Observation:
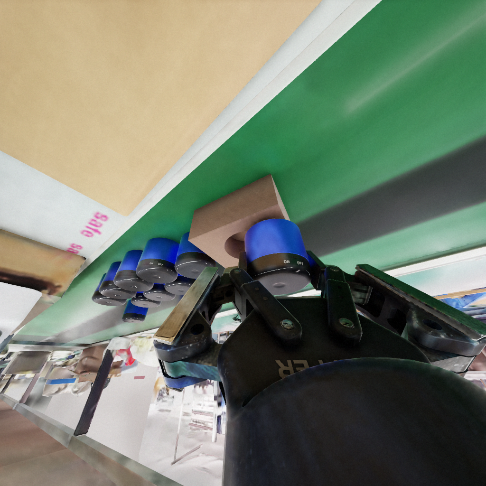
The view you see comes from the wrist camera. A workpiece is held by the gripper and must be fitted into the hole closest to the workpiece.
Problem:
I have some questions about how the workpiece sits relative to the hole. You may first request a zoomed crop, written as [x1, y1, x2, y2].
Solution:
[200, 170, 390, 360]
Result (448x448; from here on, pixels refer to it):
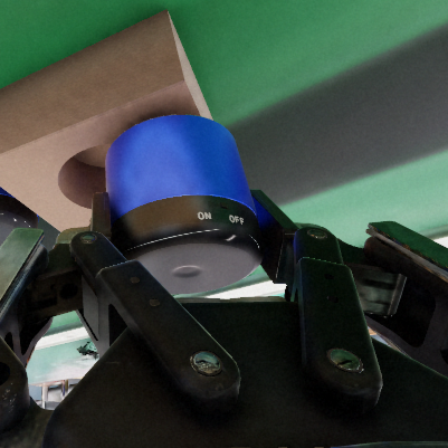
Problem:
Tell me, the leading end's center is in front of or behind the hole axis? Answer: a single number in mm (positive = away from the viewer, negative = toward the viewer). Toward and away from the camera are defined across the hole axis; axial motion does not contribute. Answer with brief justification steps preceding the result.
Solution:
Leading end at x=169, y=159, hole at x=116, y=181
Gap along the axis ≈ 5.6 mm
Pushed straight in, it lands at x=168, y=150
Its miss has a component of 24.4 px toward the viewer
Scale that way ≈ 1.23 px/mm
Offset = 24.4 / 1.23 = 19.8 mm
So: -19.8
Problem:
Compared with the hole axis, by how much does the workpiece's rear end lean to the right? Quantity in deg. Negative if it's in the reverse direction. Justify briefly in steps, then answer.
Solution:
Leading end at x=169, y=159
50 mm back along its center line: x=185, y=262
If it were straight, that would be at x=187, y=262
The difference has a component of 2.4 px to the left
At about 2.66 px/mm, that's 2.4 / 2.66 = 0.9 mm
Its rear end leans asin(0.9 / 50) = 1° that way, so its leading end points to the right
So: -1
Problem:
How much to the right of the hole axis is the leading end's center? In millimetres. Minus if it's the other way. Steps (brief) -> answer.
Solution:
Leading end at x=169, y=159, hole at x=116, y=181
Gap along the axis ≈ 5.6 mm
Pushed straight in, it lands at x=168, y=150
Its miss has a component of 55.1 px to the right
Scale that way ≈ 2.04 px/mm
Offset = 55.1 / 2.04 = 27.0 mm
So: 27.0
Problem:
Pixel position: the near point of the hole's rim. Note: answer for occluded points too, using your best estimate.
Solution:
x=107, y=143
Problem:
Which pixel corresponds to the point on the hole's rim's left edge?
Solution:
x=59, y=188
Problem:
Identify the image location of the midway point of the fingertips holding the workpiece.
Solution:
x=172, y=206
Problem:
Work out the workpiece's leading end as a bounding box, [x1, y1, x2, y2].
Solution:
[105, 113, 236, 195]
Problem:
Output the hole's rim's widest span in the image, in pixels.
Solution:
117 px
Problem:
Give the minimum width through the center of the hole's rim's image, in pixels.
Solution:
68 px
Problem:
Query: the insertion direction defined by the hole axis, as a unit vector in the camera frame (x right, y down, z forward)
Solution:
[-0.03, -0.80, 0.60]
